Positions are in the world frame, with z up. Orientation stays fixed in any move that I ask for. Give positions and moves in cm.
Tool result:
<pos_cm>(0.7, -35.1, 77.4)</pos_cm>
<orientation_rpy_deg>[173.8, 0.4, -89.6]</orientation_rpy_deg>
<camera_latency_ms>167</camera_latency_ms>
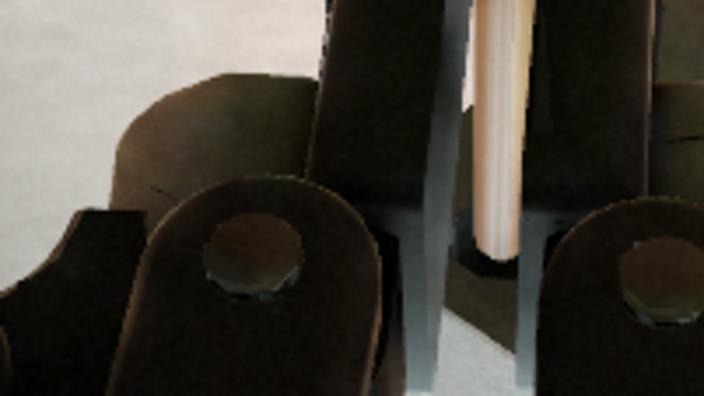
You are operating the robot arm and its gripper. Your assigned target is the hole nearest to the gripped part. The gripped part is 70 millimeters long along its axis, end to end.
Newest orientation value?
[173.8, 0.4, -89.6]

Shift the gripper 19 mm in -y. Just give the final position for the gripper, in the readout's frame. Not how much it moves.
(0.7, -37.0, 77.4)
